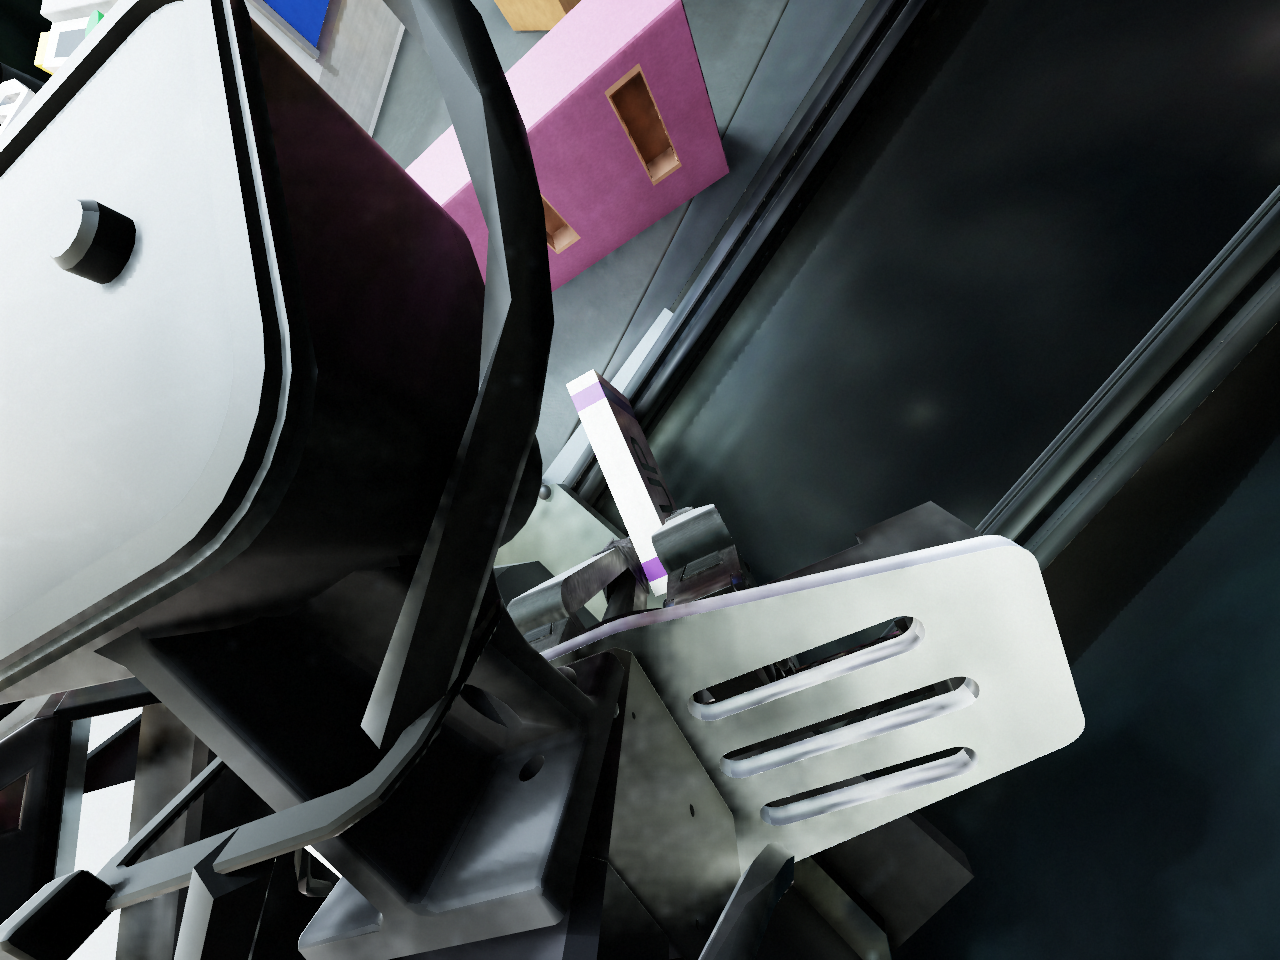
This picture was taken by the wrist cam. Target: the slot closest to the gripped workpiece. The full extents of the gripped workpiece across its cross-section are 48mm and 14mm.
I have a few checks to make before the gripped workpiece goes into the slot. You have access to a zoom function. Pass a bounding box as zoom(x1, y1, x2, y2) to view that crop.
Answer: zoom(280, 120, 850, 690)
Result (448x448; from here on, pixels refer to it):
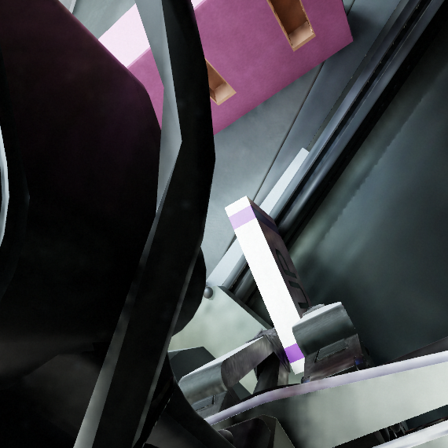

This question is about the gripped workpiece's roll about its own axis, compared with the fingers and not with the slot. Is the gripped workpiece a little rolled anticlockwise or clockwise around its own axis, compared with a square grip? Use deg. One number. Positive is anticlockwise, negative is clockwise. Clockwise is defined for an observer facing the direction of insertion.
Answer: 0

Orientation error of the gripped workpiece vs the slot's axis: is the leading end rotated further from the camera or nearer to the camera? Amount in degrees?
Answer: Nearer, 1°

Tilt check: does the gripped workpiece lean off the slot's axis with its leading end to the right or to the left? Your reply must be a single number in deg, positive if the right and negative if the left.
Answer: -5

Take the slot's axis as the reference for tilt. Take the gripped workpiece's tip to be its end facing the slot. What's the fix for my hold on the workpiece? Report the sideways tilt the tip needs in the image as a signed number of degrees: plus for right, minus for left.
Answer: 5°

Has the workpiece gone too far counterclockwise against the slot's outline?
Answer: No

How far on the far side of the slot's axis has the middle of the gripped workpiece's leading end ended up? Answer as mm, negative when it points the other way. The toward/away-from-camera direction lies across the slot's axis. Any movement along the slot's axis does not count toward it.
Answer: 7

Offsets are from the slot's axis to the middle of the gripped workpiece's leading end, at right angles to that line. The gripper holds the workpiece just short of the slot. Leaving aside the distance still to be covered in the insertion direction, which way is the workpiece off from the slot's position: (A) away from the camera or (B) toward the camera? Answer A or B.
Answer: A
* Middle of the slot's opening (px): (204, 75)
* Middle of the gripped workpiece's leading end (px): (251, 213)
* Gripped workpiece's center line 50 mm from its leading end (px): (283, 287)
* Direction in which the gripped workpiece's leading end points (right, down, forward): [-0.39, -0.90, 0.18]
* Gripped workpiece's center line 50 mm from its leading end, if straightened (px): (277, 289)
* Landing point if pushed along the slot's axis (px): (207, 84)
